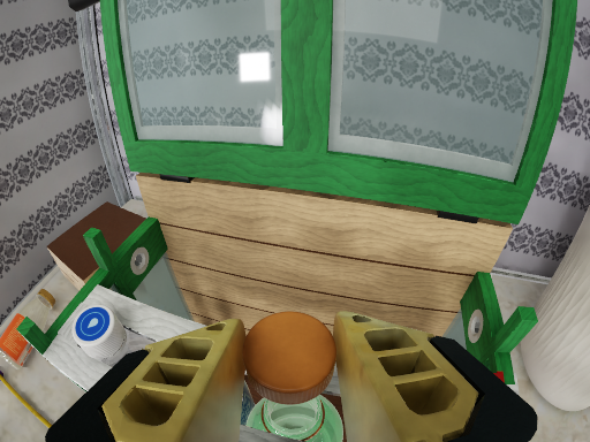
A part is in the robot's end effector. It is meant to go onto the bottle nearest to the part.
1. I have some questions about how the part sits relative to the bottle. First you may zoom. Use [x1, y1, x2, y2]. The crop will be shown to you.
[180, 262, 360, 442]
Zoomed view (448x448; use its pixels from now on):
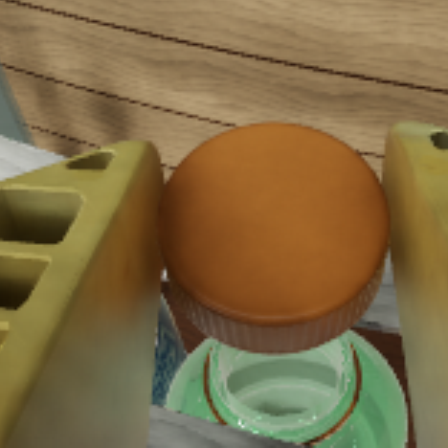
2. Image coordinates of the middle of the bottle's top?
(280, 358)
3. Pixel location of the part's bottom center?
(274, 253)
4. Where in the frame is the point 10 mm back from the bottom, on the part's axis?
(273, 222)
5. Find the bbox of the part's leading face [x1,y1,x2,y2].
[165, 163, 383, 355]
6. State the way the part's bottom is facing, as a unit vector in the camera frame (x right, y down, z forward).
[0.00, 0.79, 0.62]
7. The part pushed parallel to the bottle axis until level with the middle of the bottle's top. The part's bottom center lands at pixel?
(277, 335)
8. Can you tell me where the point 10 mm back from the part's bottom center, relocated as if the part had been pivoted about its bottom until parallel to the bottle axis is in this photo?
(273, 220)
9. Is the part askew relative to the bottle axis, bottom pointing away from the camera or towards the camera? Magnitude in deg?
away, 1°
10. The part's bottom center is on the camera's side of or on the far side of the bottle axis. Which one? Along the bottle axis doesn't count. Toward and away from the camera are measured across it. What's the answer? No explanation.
far side
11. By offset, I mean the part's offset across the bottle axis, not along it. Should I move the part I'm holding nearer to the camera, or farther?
I should move it nearer.
